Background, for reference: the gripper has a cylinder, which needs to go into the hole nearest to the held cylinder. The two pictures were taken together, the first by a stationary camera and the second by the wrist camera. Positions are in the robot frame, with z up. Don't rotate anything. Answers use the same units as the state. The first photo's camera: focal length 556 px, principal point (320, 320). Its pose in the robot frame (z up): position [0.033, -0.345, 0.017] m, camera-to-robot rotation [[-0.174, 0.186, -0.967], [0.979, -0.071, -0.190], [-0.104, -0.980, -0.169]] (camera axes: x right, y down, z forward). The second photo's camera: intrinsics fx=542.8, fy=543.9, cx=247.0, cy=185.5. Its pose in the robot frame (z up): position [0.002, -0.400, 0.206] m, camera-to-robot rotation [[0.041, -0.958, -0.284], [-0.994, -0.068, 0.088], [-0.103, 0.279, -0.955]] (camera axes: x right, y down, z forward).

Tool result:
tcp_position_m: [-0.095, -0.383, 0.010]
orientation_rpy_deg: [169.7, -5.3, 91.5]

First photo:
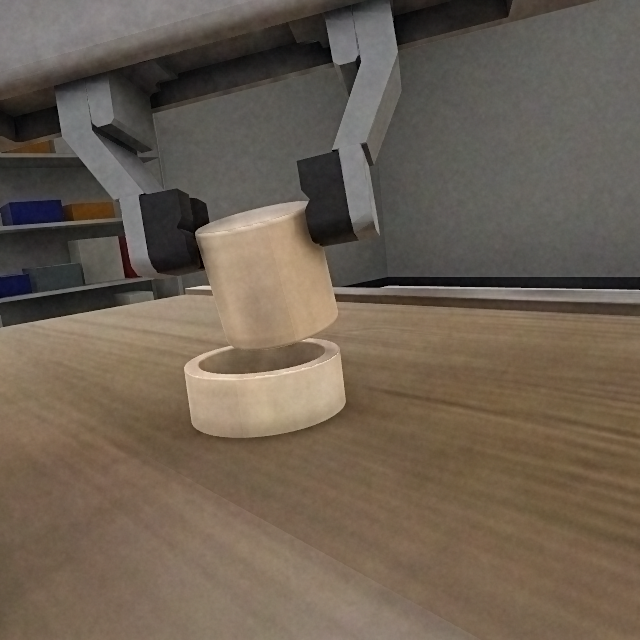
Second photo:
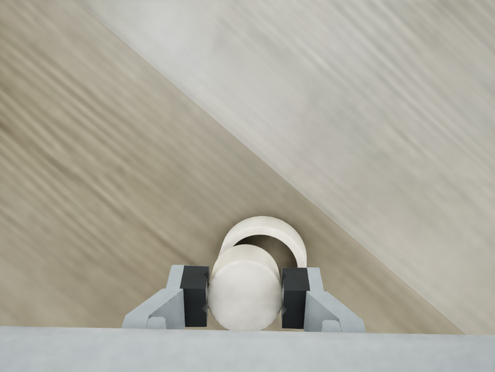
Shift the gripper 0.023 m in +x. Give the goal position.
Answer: [-0.072, -0.383, 0.010]
